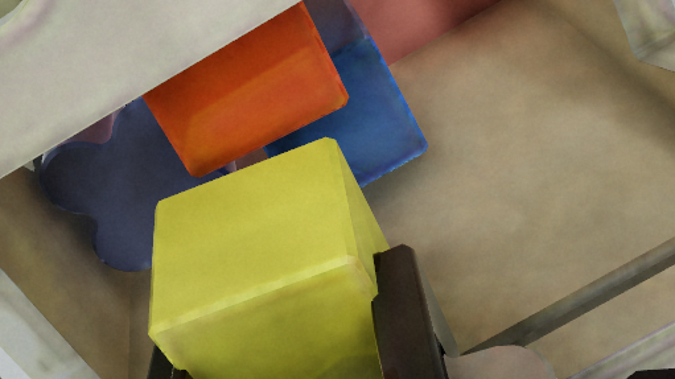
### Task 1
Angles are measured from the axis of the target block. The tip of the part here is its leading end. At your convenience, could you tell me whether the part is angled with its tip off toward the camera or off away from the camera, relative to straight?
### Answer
Toward
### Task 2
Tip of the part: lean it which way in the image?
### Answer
Left
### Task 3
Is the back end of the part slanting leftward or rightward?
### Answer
It slants leftward.
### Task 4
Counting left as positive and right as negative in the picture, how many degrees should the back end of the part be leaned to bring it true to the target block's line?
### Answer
-6°
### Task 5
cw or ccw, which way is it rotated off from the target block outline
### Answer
cw
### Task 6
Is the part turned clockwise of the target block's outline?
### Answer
Yes.
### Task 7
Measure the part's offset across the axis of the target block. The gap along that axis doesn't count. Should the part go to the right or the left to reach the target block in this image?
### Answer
The right
